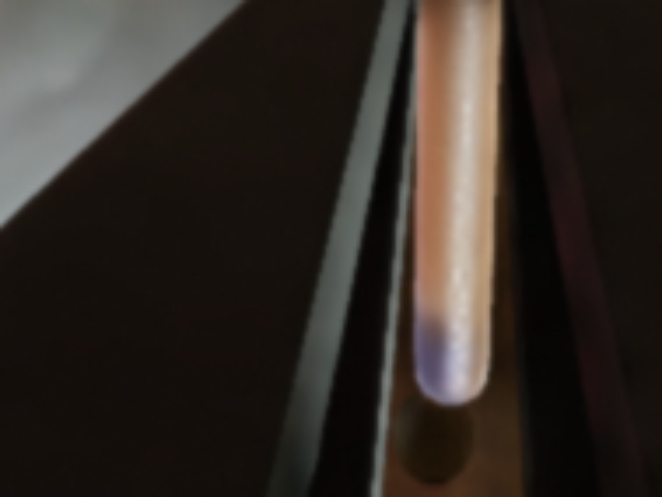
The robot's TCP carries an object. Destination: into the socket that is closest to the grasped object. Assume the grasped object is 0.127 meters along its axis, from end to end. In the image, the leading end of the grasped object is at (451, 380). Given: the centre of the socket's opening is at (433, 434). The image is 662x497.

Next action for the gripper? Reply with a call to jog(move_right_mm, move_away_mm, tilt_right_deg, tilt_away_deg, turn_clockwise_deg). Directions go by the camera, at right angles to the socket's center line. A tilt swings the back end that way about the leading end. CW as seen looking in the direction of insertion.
jog(-1.8, -3.5, -1, -22, 0)
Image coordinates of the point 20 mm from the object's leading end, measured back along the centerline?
(454, 218)
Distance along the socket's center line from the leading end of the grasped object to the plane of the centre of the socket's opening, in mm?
Hard to tell from nearly end-on: about 0 to 8 mm. A look from the side would help.
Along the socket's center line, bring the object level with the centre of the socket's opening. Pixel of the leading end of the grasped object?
(450, 392)
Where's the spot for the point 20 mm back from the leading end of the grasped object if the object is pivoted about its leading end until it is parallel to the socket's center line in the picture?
(451, 302)
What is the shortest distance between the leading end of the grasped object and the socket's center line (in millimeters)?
4
